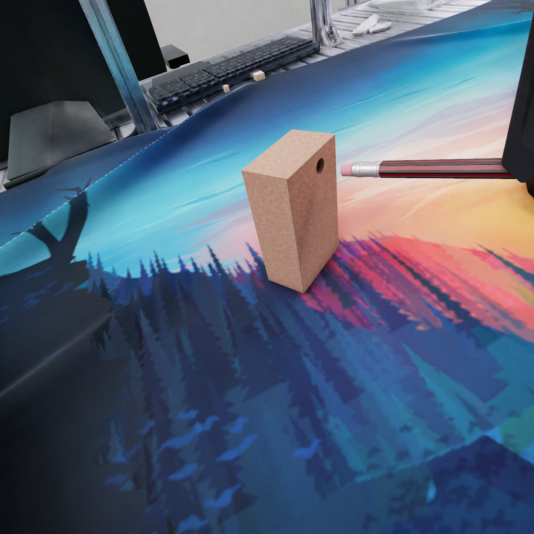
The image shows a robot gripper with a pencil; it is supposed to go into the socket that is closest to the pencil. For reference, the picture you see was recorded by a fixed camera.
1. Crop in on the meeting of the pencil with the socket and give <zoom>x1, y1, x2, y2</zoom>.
<zoom>290, 110, 390, 210</zoom>
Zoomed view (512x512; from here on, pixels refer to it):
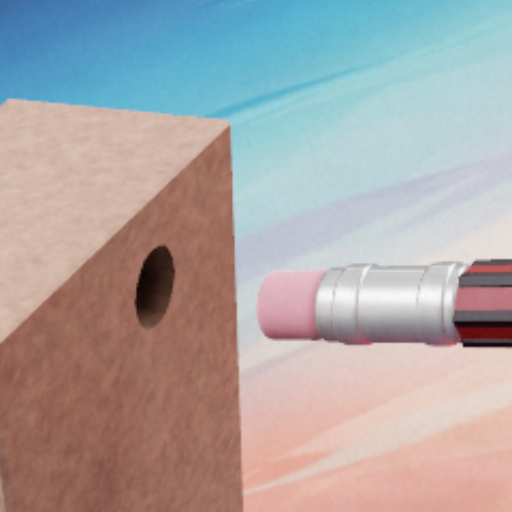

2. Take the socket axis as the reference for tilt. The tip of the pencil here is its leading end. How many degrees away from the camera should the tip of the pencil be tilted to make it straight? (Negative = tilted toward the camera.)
-5°

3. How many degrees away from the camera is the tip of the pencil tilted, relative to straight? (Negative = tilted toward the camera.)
5°

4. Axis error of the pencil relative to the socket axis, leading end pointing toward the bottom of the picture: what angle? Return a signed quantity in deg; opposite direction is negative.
8

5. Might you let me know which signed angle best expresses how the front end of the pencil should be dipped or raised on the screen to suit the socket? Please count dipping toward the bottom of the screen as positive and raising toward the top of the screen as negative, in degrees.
-8°

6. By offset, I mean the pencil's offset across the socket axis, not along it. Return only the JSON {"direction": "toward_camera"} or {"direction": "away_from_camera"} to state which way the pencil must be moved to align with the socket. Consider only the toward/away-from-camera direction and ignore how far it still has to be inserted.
{"direction": "away_from_camera"}

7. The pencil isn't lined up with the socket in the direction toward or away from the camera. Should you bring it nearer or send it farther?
Farther
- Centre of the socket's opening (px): [155, 287]
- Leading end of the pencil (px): [269, 305]
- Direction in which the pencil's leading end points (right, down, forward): [-0.77, -0.17, 0.61]
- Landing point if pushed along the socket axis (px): [142, 285]
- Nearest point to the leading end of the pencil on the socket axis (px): [280, 307]
